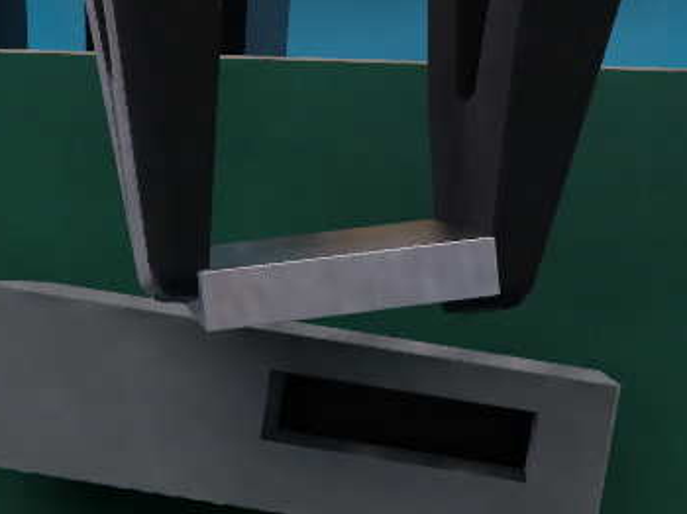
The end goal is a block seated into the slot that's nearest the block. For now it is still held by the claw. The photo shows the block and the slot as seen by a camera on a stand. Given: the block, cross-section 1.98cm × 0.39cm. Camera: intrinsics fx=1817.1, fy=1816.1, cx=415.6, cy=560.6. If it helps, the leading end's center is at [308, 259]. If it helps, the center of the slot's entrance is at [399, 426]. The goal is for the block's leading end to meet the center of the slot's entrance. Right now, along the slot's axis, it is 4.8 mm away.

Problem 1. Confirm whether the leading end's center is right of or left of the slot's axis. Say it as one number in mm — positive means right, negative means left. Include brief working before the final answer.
Leading end at [308, 259], slot at [399, 426]
Gap along the axis ≈ 4.8 mm
Pushed straight in, it lands at [314, 261]
Its miss has a component of 84.2 px left
Scale that way ≈ 12.63 px/mm
Offset = 84.2 / 12.63 = 6.7 mm
So: -6.7

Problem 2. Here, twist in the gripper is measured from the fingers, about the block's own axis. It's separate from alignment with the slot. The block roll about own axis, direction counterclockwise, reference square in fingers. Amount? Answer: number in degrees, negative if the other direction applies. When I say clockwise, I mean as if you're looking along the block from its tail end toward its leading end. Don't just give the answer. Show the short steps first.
Across its leading end, its midline runs from [305, 234] to [310, 285]
Square in the fingers, that would run from [309, 233] to [307, 285]
So it's rolled about 9° counterclockwise
So: +9

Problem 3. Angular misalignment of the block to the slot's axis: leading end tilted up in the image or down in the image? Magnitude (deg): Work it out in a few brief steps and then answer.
Leading end at [308, 259]
10 mm back along its center line: [329, 271]
If it were straight, that would be at [293, 257]
The difference has a component of 13.9 px down in the image
At about 14.34 px/mm, that's 13.9 / 14.34 = 1.0 mm
Its tail end leans asin(1.0 / 10) = 6° that way, so its leading end points up in the image
So: 6° up

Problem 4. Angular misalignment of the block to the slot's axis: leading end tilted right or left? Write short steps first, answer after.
Leading end at [308, 259]
10 mm back along its center line: [329, 271]
If it were straight, that would be at [293, 257]
The difference has a component of 34.7 px right
At about 14.12 px/mm, that's 34.7 / 14.12 = 2.5 mm
Its tail end leans asin(2.5 / 10) = 14° that way, so its leading end points left
So: Left

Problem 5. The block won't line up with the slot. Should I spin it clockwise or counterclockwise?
Spin it 15° clockwise.

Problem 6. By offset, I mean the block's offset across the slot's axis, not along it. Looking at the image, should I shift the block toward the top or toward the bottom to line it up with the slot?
Shift it toward the bottom of the image.

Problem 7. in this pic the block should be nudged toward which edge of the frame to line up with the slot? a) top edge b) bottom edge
b
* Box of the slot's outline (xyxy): [260, 369, 539, 483]
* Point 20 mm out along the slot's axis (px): [384, 447]
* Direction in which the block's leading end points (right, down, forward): [-0.21, -0.24, 0.95]
